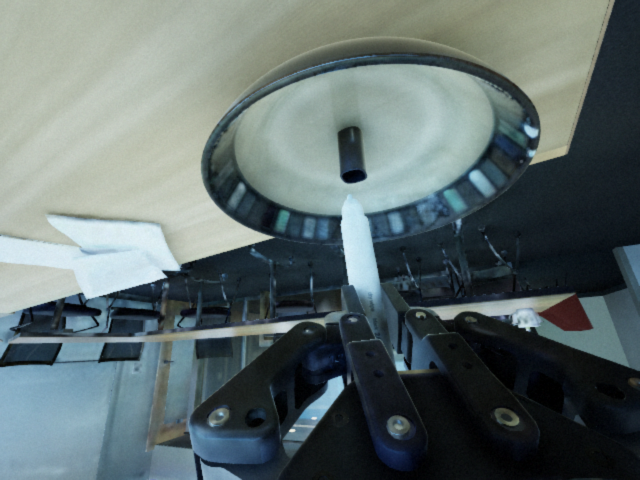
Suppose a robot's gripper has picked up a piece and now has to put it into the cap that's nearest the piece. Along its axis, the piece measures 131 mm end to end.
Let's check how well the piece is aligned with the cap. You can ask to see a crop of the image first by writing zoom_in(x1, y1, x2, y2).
zoom_in(290, 140, 410, 260)
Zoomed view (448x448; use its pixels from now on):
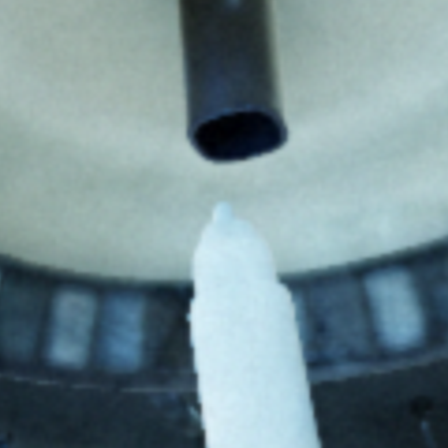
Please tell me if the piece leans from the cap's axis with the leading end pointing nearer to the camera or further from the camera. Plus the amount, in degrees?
12° further
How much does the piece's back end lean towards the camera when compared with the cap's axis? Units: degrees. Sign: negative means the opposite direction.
12
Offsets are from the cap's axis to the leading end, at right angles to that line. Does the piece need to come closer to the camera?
Yes.
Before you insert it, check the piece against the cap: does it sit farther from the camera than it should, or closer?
Farther
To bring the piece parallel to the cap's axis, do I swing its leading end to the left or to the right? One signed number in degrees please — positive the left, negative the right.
-3
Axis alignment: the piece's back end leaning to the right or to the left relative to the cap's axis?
right
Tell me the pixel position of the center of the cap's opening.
[238, 135]
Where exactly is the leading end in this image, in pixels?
[222, 205]
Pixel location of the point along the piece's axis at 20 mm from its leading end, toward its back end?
[236, 289]
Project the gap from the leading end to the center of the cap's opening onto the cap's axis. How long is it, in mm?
8.3 mm
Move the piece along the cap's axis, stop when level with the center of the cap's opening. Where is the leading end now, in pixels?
[219, 168]
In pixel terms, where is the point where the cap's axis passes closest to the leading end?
[241, 175]
